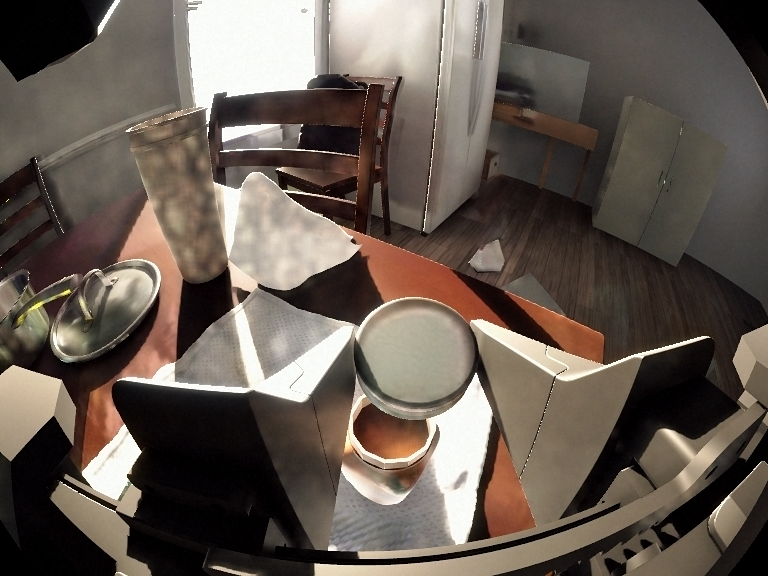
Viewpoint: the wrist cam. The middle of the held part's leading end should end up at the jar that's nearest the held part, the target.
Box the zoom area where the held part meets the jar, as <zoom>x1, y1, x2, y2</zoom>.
<zoom>270, 290, 490, 510</zoom>
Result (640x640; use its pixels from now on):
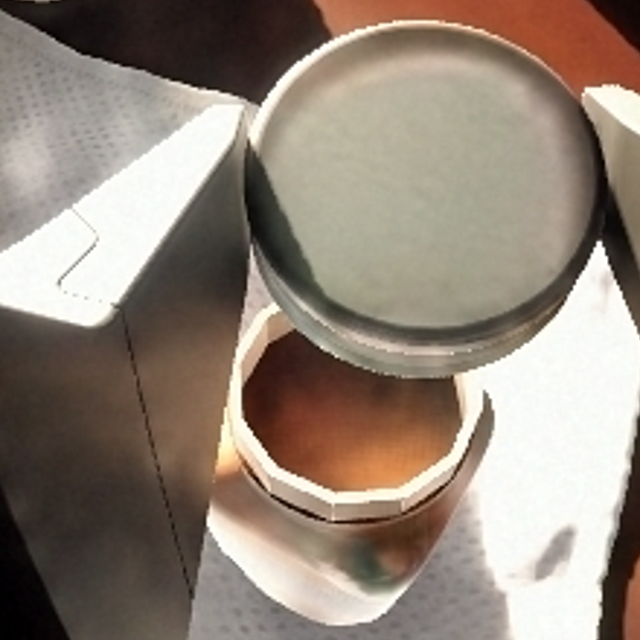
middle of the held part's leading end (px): (420, 214)
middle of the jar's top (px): (356, 384)
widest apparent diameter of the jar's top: 254 px
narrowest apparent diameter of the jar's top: 224 px
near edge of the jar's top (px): (331, 501)
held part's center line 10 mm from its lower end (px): (426, 177)
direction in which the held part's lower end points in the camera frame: [0.01, 0.63, 0.78]
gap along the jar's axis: 26.9 mm
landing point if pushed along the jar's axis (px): (398, 318)
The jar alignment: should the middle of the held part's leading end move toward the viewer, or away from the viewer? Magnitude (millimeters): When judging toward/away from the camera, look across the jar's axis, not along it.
11.9 mm toward
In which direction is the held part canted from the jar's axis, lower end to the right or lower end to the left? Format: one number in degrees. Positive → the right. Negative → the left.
+1
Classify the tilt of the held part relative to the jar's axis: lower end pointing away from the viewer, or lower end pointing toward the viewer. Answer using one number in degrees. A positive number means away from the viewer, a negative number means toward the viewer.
+11
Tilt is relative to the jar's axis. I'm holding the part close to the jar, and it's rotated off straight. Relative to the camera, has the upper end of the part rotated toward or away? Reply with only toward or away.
toward
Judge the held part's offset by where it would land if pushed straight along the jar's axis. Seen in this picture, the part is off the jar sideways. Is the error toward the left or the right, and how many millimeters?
Toward the right, 4.1 mm
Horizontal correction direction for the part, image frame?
left
